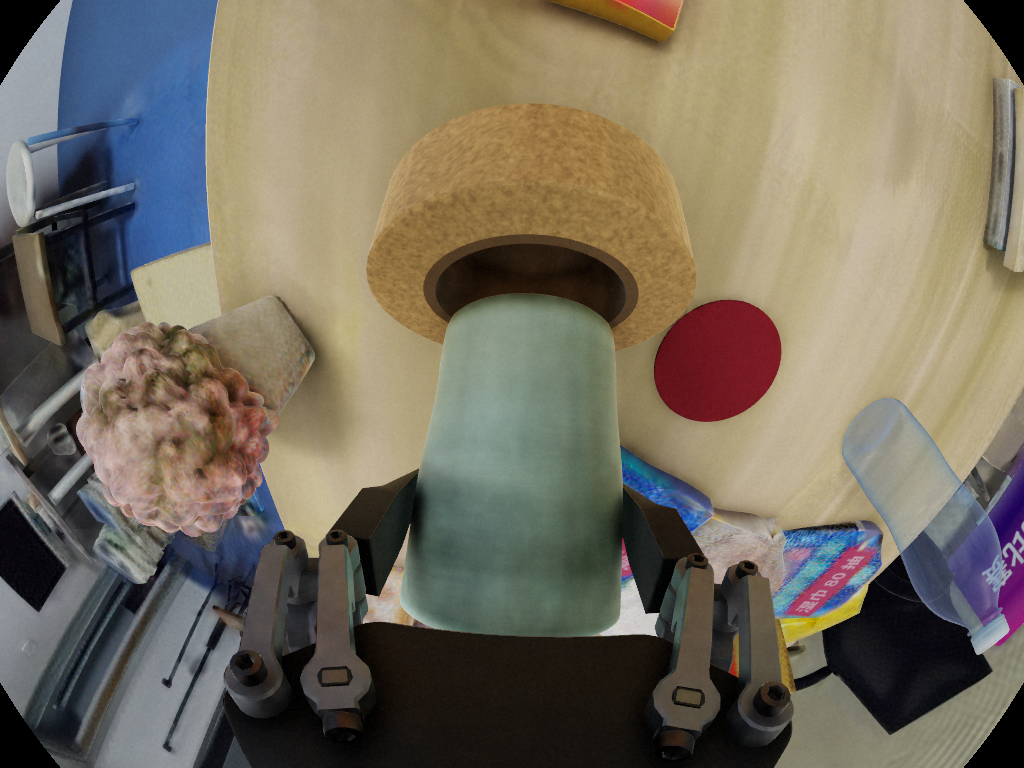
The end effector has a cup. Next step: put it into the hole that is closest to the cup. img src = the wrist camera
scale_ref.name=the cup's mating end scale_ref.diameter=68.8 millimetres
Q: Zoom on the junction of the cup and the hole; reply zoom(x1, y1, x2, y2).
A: zoom(210, 110, 780, 680)
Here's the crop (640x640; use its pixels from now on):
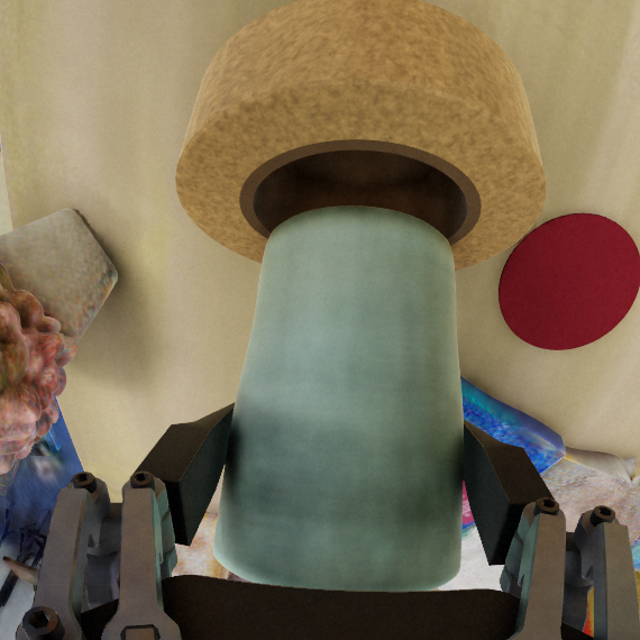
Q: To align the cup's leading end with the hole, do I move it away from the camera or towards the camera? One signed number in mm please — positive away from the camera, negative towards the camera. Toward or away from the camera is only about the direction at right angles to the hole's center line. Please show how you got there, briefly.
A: Leading end at x=359, y=244, hole at x=359, y=214
Gap along the axis ≈ 2.7 mm
Pushed straight in, it lands at x=359, y=237
Its miss has a component of 23.0 px away from the camera
Scale that way ≈ 1.37 px/mm
Offset = 23.0 / 1.37 = 16.8 mm
Final answer: -16.8
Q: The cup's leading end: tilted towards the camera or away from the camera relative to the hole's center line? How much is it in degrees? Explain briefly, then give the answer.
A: If it were straight, the cup would be seen about 64° from end-on
It's seen about 66° from end-on
Its rear end leans 66 - 64 = 2° away from the camera, so its leading end points towards the camera
Final answer: Towards, 2°
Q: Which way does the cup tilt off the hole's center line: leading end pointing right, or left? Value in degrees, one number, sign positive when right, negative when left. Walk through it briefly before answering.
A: Leading end at x=359, y=244
50 mm back along its center line: x=350, y=384
If it were straight, that would be at x=354, y=383
The difference has a component of 3.2 px left
At about 3.04 px/mm, that's 3.2 / 3.04 = 1.1 mm
Its rear end leans asin(1.1 / 50) = 1° that way, so its leading end points right
Final answer: 1
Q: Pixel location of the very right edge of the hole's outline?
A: x=464, y=220
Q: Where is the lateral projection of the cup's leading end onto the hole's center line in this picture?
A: x=359, y=222
